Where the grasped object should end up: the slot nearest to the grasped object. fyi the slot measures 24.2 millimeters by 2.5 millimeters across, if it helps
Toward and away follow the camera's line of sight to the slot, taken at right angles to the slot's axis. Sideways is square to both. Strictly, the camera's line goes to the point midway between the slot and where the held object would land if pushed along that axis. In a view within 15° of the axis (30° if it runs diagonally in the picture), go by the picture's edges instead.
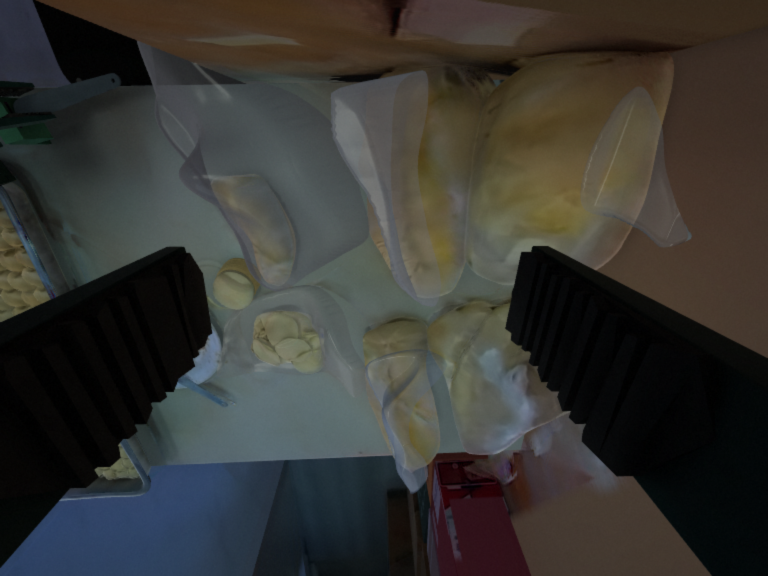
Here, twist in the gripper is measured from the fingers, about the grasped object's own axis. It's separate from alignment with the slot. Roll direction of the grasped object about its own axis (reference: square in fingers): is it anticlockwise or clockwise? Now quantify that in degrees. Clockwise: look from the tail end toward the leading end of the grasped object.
7° clockwise
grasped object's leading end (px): (16, 112)
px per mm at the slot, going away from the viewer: 0.8

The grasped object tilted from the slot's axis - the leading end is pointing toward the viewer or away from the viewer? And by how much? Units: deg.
1° toward
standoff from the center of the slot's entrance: 0.7 mm

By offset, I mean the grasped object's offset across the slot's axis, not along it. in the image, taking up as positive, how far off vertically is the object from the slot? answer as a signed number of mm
+1.6 mm
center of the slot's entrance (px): (13, 115)

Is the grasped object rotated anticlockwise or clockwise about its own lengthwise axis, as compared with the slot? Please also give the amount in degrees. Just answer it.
1° clockwise
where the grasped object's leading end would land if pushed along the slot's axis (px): (16, 112)

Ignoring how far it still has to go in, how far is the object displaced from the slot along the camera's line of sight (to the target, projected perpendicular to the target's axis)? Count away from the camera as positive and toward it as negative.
+5.4 mm

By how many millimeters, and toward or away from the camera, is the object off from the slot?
5.4 mm away from the camera.
